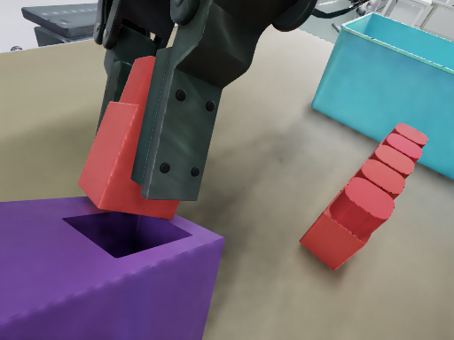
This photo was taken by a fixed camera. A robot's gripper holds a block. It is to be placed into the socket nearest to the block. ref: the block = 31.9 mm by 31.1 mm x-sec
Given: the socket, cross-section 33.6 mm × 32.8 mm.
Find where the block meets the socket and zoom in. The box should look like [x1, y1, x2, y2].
[0, 80, 260, 340]
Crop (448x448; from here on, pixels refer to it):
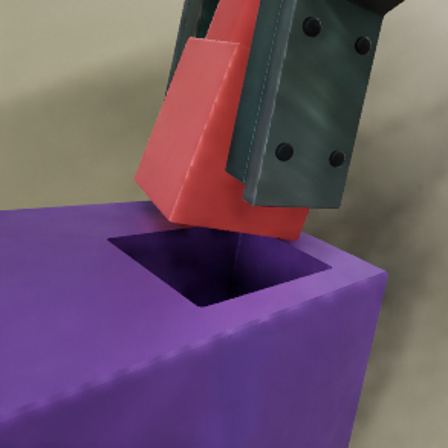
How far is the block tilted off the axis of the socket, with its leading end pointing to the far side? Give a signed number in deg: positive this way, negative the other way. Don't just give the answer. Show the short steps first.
Leading end at (215, 210)
10 mm back along its center line: (229, 173)
If it were straight, that would be at (222, 172)
The difference has a component of 0.7 px to the far side
At about 0.89 px/mm, that's 0.7 / 0.89 = 0.8 mm
Its back end leans asin(0.8 / 10) = 5° that way, so its leading end points to the near side
So: -5
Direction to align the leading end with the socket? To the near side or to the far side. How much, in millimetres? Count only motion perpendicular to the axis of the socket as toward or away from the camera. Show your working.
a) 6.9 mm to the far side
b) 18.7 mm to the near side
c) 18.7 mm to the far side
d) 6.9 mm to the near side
Leading end at (215, 210), socket at (226, 253)
Gap along the axis ≈ 3.4 mm
Pushed straight in, it lands at (213, 223)
Its miss has a component of 29.0 px to the far side
Scale that way ≈ 1.55 px/mm
Offset = 29.0 / 1.55 = 18.7 mm
So: b
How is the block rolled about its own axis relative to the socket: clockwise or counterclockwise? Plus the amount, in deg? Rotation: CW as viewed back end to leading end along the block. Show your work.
Across its leading end, its midline runs from (148, 198) to (270, 220)
Matched to the socket, that would run from (155, 204) to (262, 215)
So it's rolled about 14° clockwise
So: 14 degrees clockwise
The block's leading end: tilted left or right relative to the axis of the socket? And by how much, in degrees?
10 degrees left
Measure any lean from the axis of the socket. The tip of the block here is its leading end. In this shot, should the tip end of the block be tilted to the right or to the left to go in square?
It should be tilted to the right.
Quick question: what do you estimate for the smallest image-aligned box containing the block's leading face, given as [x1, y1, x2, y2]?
[132, 179, 299, 241]
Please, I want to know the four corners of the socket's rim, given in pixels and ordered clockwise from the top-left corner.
(105, 238), (242, 220), (334, 267), (200, 308)
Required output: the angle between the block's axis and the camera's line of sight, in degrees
77
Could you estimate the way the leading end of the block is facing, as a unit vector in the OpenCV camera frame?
[-0.35, 0.94, -0.01]
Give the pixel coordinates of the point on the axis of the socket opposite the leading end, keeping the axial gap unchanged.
(229, 238)
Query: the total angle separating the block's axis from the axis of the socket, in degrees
11
